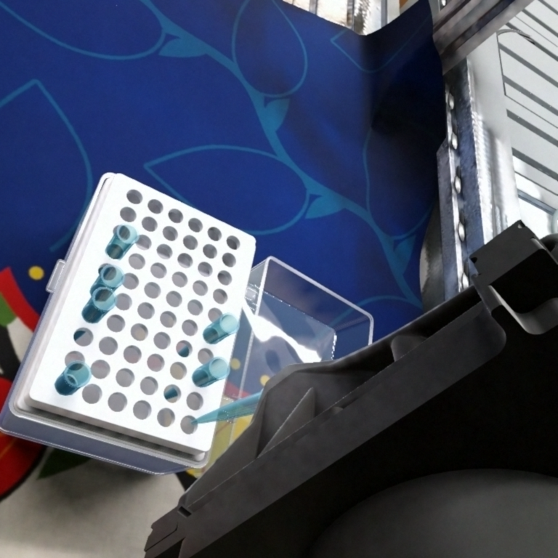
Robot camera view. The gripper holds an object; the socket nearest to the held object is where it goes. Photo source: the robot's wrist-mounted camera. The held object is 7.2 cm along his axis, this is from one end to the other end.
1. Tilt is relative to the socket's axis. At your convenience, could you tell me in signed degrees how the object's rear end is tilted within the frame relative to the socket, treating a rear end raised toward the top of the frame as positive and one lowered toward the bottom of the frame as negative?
-4°
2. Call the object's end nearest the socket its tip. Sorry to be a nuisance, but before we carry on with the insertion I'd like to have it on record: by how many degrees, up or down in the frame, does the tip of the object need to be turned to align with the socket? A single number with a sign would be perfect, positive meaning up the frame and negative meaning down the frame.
-4°
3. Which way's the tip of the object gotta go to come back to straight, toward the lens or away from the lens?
Away
